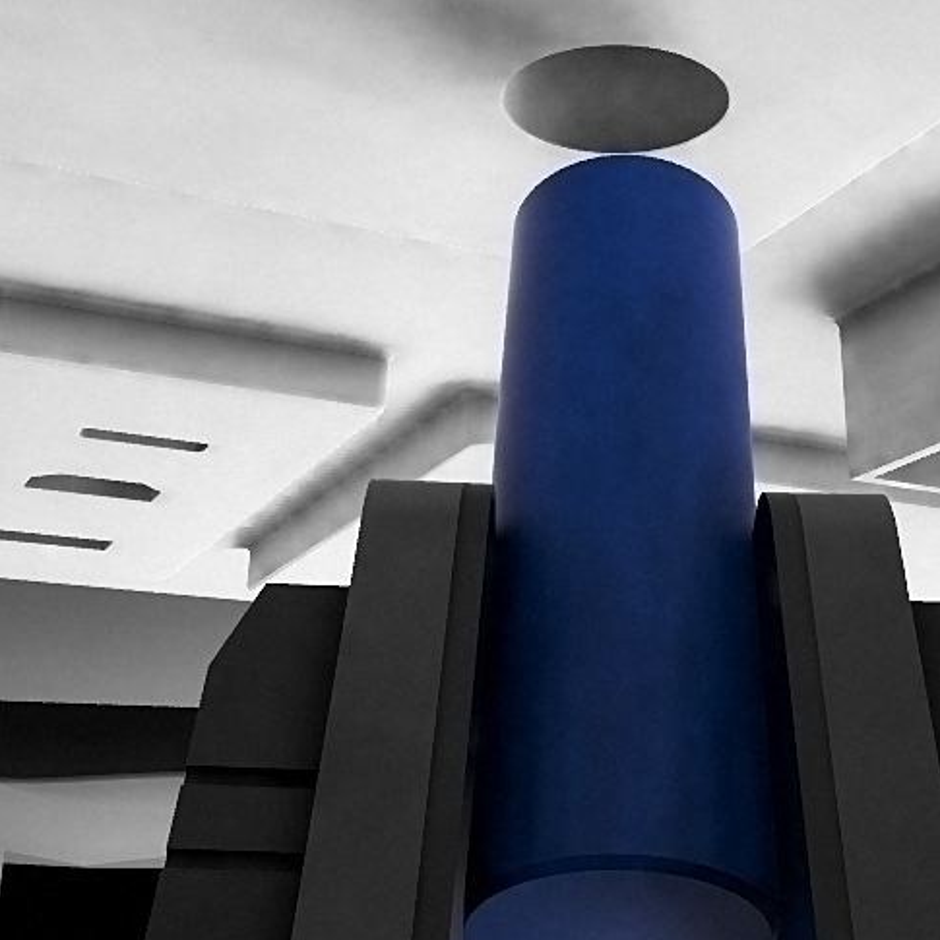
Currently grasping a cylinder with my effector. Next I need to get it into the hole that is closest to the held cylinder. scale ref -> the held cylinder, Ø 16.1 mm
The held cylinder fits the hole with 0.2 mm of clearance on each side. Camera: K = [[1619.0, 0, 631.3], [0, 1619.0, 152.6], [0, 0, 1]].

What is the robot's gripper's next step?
Tilt the cylinder's tail end 21.7° away from the camera, pivoting on its leading end. Shift the cylinder 0.7 mm left and 0.6 mm away from the camera. Then guide it straight in.
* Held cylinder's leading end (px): x=625, y=233
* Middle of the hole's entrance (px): x=615, y=103
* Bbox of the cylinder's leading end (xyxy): [514, 150, 737, 309]
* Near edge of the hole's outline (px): x=615, y=46
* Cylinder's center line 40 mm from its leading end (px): x=620, y=761
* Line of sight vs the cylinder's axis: 44.6°
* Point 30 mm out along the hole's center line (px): x=615, y=499
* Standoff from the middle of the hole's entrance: 10.9 mm
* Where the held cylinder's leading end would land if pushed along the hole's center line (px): x=625, y=100
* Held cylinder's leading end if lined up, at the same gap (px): x=615, y=236
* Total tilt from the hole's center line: 21.7°
